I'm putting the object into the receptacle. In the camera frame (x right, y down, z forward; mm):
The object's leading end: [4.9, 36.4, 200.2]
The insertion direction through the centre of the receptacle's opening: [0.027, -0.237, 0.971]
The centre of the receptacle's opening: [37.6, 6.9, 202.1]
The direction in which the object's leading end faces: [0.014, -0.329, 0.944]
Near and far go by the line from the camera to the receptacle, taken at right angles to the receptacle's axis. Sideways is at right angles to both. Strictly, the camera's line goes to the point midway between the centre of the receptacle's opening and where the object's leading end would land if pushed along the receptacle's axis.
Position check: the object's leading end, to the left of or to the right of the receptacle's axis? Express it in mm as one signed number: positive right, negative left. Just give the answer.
-38.0
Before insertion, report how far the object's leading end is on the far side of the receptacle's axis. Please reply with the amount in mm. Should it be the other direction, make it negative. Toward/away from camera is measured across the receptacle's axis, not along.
20.0
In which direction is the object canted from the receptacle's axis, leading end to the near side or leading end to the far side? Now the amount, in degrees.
near side, 6 degrees
